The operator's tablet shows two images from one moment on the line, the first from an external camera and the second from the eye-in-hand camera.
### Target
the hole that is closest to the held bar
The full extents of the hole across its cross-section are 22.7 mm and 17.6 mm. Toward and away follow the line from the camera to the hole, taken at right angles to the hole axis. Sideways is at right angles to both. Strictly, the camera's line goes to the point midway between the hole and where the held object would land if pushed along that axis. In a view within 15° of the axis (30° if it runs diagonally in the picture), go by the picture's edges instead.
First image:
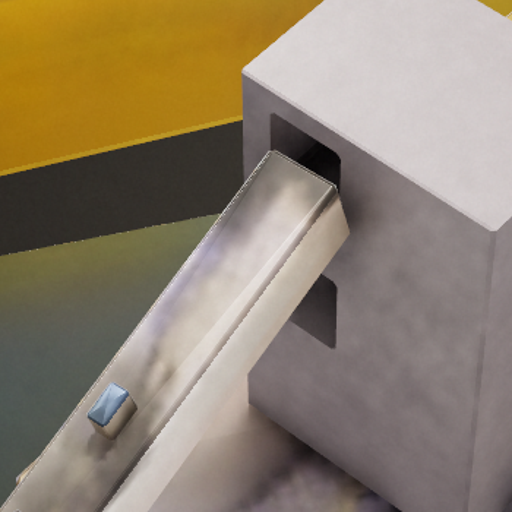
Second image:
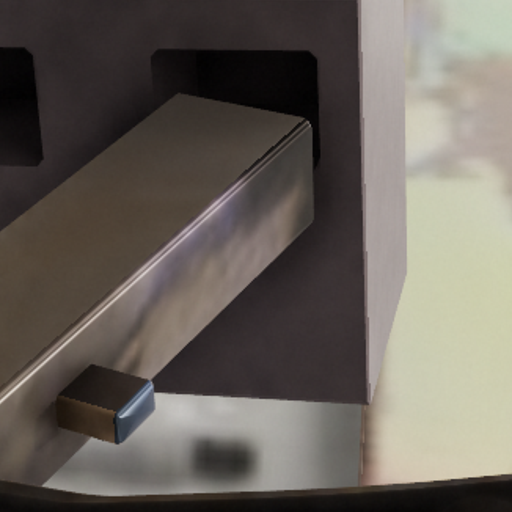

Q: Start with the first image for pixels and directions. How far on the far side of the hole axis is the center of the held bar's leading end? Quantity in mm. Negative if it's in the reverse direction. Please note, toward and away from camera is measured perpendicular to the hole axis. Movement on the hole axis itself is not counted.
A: -4.0
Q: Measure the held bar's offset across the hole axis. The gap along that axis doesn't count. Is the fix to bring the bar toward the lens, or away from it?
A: Away from the lens, 4.0 mm.
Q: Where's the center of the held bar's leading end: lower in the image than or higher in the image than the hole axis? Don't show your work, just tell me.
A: Lower
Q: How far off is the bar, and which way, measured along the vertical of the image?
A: 3.5 mm toward the bottom
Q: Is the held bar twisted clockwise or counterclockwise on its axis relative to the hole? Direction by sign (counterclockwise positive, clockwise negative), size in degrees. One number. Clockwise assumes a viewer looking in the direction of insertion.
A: -2
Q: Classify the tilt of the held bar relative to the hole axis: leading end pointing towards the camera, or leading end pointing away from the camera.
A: Towards
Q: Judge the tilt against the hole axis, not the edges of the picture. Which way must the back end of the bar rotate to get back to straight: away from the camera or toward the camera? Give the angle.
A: Toward the camera, 14°
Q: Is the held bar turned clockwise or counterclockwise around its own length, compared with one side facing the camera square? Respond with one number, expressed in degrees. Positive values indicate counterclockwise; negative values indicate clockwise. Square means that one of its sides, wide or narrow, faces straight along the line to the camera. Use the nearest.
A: 21
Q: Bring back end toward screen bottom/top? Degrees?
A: Toward screen top, 11°
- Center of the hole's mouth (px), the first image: (304, 171)
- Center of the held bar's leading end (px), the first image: (312, 188)
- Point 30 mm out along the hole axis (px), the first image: (200, 264)
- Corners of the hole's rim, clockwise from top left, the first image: (269, 110), (340, 155), (338, 231), (270, 186)
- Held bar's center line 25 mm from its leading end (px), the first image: (236, 291)
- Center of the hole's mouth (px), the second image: (235, 111)
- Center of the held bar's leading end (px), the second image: (246, 156)
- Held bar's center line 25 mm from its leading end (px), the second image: (151, 238)
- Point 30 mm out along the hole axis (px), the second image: (187, 201)
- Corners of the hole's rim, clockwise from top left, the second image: (149, 48), (316, 50), (321, 174), (159, 169)
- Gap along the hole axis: 3.5 mm
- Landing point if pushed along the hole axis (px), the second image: (251, 146)
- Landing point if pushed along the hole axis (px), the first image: (324, 178)
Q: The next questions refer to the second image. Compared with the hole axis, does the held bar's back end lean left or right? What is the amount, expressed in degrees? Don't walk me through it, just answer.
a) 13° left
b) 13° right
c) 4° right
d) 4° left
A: a
